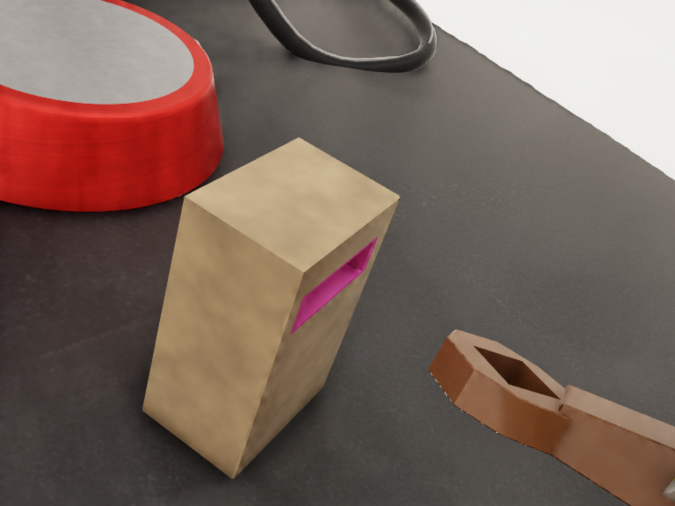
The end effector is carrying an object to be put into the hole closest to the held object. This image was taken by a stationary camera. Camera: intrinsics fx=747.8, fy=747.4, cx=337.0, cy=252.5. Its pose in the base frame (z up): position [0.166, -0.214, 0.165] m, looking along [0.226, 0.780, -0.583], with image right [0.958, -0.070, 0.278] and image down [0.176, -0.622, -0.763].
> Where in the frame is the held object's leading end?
(442, 349)

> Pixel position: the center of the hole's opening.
(336, 282)

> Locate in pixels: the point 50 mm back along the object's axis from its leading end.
(627, 465)

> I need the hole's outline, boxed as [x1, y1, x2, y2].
[296, 241, 373, 327]

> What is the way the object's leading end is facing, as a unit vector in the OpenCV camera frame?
[-0.82, -0.50, 0.27]

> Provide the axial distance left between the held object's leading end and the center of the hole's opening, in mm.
31.9 mm

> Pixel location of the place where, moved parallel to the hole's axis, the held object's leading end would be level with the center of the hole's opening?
(337, 282)

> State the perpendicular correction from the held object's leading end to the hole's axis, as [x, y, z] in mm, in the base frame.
[-0.3, -0.4, 0.2]

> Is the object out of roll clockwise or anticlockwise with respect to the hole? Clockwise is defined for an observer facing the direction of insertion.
clockwise

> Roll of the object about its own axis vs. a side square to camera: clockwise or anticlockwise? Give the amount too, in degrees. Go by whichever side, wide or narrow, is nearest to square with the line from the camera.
anticlockwise, 17.0°

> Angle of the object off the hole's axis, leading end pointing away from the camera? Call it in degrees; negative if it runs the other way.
-0.3

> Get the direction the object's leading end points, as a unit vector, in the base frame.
[-0.81, 0.58, 0.00]

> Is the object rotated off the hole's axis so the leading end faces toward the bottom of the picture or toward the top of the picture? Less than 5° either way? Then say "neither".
neither

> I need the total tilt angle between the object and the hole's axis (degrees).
0.4°
